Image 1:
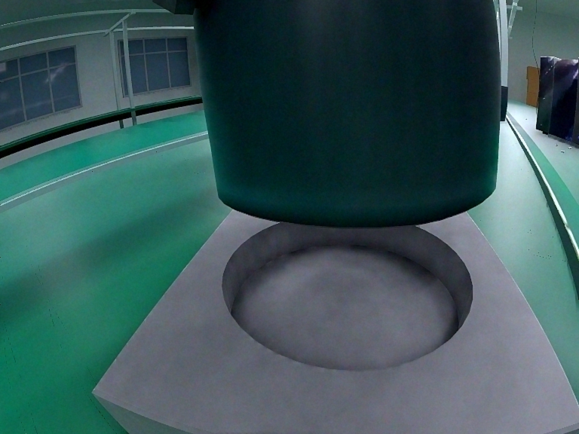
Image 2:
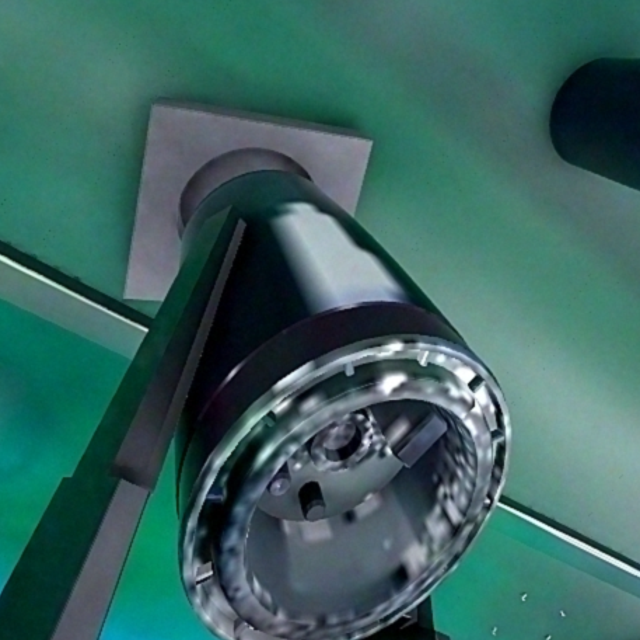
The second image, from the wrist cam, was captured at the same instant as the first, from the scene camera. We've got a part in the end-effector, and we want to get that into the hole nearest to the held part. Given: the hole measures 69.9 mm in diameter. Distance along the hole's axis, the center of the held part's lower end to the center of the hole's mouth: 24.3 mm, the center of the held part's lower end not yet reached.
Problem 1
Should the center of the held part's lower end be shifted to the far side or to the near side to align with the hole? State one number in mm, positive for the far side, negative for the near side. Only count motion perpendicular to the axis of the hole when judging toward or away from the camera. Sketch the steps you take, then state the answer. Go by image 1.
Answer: Image 1: leading end at (356, 176), hole at (349, 265)
Image 2: leading end at (264, 247), hole at (250, 216)
Let g be the gap along the axis, d the offset away from image 1's camera, and s the offset to the right in image 1
s ≈ 0.7 mm
In image 1 it looks 22.4 mm out along the axis: 0.82 g + 0.57 d = 22.4
In image 2 it looks 3.7 mm across the axis (right is positive): 0.94 d - 0.35 s = 3.7
Solving: g = 24.4 mm, d = 4.2 mm
Answer: -4.2
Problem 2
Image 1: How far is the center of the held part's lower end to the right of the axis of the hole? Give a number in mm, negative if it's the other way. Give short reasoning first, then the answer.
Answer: Leading end at (356, 176), hole at (349, 265)
Gap along the axis ≈ 24.3 mm
Pushed straight in, it lands at (352, 257)
Its miss has a component of 2.6 px right
Scale that way ≈ 3.5 px/mm
Offset = 2.6 / 3.5 = 0.7 mm
Answer: 0.7
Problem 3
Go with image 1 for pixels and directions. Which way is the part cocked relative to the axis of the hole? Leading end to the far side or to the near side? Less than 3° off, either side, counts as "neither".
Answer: near side
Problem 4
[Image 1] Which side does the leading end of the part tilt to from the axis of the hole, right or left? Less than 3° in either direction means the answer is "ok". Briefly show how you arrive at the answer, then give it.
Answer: Leading end at (356, 176)
30 mm back along its center line: (348, 57)
If it were straight, that would be at (356, 56)
The difference has a component of 7.8 px left
At about 4.21 px/mm, that's 7.8 / 4.21 = 1.9 mm
Its rear end leans asin(1.9 / 30) = 4° that way, so its leading end points right
Answer: right
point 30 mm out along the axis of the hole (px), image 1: (353, 159)
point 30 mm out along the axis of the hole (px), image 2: (256, 252)
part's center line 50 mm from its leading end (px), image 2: (299, 335)
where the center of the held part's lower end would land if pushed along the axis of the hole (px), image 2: (258, 219)
